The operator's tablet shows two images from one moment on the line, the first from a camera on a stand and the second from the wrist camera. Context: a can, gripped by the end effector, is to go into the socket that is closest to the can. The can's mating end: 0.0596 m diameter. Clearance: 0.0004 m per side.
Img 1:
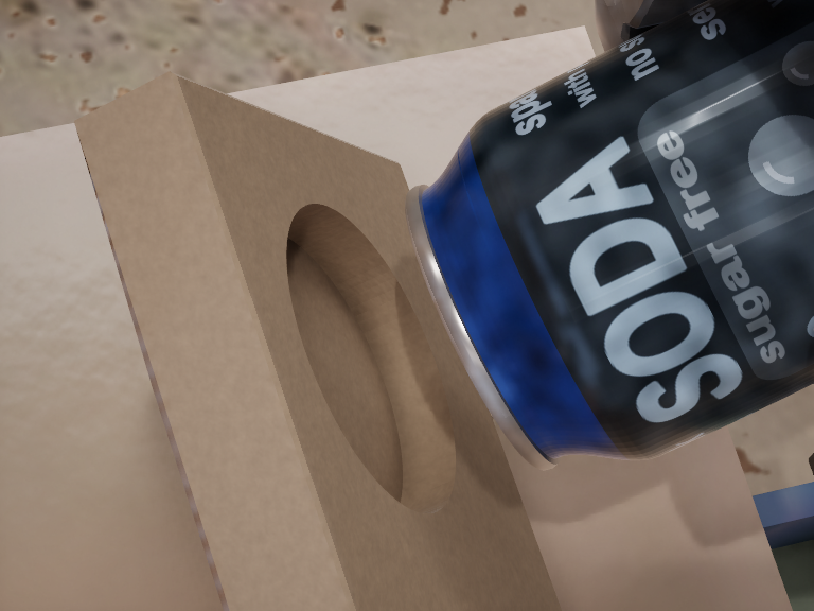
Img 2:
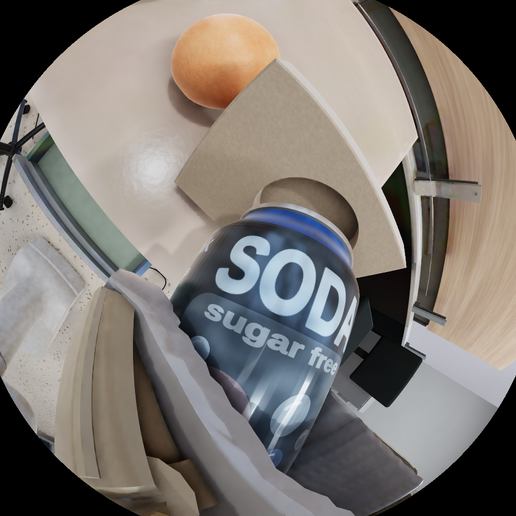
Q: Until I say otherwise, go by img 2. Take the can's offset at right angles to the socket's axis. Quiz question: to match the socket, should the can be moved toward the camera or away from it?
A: Away from it
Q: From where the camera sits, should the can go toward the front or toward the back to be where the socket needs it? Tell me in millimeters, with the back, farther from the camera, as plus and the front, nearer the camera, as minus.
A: +5.3 mm
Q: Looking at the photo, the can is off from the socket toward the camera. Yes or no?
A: Yes
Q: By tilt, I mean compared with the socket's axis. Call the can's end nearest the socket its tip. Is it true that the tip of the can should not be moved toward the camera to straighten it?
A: Yes
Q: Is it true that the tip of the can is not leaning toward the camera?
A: No
